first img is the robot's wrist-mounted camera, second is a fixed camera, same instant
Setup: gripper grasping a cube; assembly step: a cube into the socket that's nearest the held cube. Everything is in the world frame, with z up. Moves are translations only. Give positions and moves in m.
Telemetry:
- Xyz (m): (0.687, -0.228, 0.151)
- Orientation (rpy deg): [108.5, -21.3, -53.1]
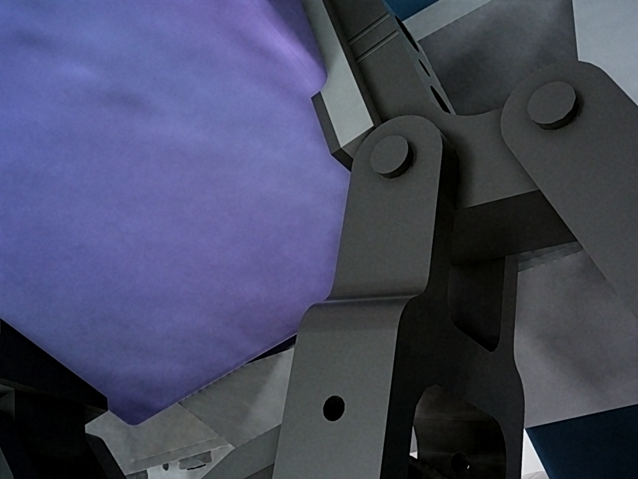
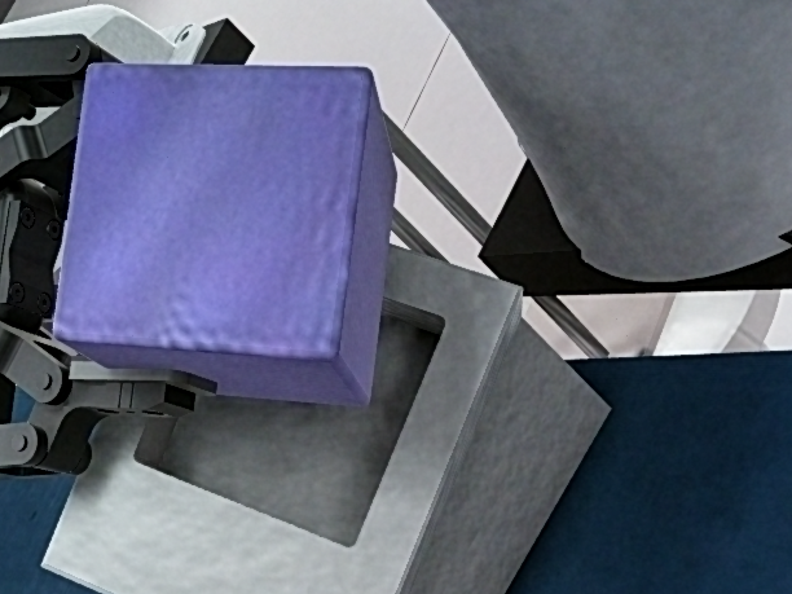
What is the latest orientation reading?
[108.5, -21.3, -53.1]
